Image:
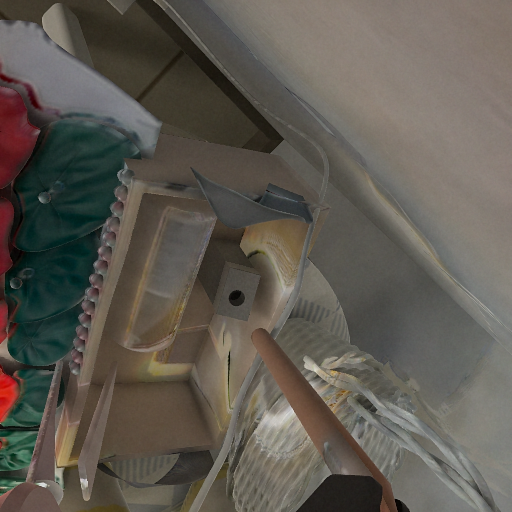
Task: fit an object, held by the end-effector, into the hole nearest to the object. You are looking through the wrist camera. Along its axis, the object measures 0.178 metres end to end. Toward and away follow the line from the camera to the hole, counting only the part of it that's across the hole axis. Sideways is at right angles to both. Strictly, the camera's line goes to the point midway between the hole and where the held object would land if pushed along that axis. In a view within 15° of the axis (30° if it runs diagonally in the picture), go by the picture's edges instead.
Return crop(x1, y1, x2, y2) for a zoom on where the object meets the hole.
crop(210, 270, 310, 370)
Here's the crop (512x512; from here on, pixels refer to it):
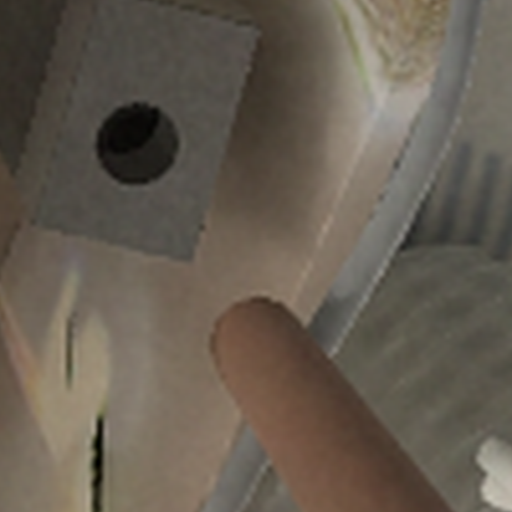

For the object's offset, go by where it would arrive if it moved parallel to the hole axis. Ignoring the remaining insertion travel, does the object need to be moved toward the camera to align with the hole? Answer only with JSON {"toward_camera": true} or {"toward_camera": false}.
{"toward_camera": true}

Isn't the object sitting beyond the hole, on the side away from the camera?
Yes

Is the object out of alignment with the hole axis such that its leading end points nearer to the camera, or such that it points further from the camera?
further
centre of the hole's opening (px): (137, 144)
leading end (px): (257, 344)
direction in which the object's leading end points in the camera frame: [-0.14, -0.07, 0.99]
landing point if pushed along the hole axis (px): (143, 156)
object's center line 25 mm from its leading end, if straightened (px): (306, 426)
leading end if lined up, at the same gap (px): (249, 329)
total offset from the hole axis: 1.7 mm
